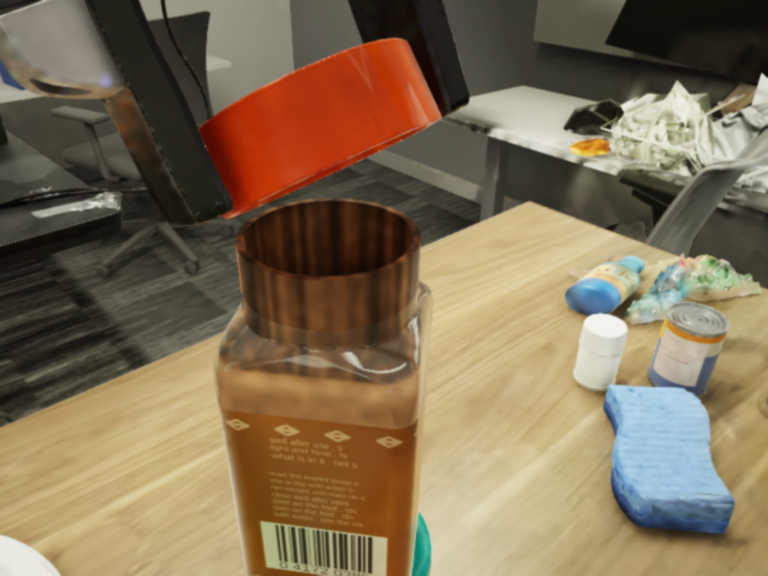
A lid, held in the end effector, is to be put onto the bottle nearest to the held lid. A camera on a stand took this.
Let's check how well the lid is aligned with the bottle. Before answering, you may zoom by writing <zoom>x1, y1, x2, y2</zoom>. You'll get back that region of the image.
<zoom>140, 50, 490, 400</zoom>
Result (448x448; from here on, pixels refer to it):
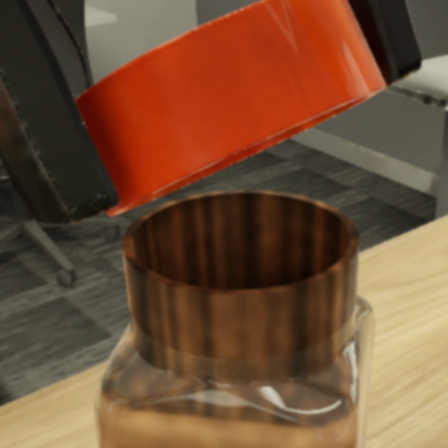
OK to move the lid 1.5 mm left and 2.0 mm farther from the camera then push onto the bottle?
No. Swing the lid's upper end 23 deg right and 23 deg closer to the camera, pivoting on its leading end. Then make that move, and slide it straight on.
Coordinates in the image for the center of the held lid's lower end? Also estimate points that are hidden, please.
[247, 153]
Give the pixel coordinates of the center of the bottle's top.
[241, 236]
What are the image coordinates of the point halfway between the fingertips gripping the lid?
[243, 162]
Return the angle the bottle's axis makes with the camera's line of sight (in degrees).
64
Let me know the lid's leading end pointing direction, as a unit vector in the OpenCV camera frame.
[0.42, 0.89, 0.17]
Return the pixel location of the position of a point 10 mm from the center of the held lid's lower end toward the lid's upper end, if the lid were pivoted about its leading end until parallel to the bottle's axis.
[245, 85]
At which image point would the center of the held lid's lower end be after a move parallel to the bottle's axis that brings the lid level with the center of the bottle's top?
[250, 241]
